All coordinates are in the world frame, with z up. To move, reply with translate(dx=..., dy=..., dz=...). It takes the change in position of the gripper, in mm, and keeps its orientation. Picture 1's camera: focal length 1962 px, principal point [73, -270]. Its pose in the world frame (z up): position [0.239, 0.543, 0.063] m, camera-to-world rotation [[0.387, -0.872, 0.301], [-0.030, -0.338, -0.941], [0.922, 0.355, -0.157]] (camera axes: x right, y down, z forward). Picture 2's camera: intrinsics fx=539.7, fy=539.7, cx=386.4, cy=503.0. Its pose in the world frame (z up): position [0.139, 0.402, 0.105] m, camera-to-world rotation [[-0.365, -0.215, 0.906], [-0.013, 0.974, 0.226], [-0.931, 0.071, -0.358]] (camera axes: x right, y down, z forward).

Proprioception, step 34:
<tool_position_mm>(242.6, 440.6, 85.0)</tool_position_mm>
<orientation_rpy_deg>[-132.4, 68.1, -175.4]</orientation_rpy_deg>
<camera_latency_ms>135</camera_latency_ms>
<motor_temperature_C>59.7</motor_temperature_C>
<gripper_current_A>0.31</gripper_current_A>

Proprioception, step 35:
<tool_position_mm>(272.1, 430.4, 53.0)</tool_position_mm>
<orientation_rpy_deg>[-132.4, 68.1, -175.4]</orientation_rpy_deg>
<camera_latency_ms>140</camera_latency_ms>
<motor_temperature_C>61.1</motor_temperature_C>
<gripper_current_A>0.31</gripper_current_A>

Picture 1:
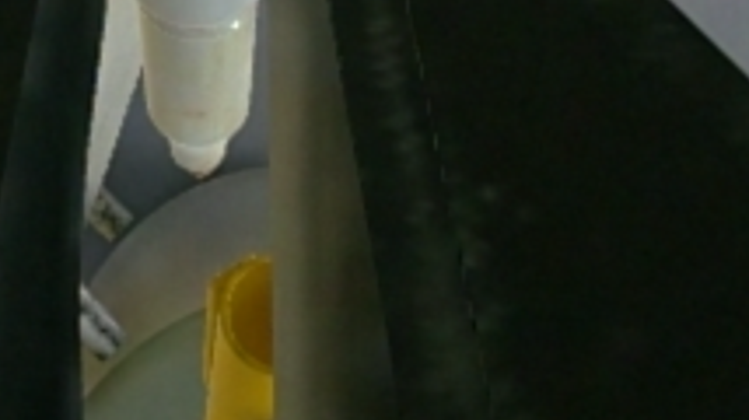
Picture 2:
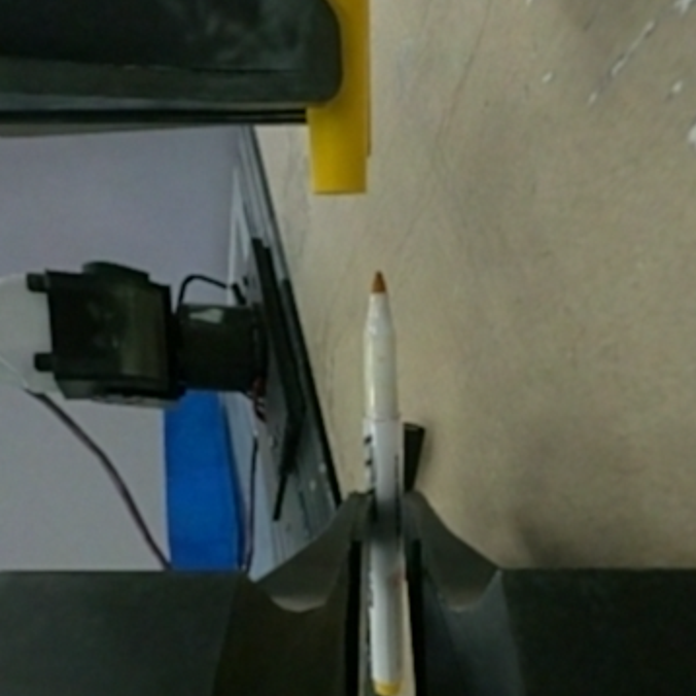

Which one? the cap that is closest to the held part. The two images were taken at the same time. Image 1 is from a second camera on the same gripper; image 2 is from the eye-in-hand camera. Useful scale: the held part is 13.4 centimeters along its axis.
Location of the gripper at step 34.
(242.6, 440.6, 85.0)
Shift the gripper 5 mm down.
translate(dx=0.0, dy=0.0, dz=-5.0)
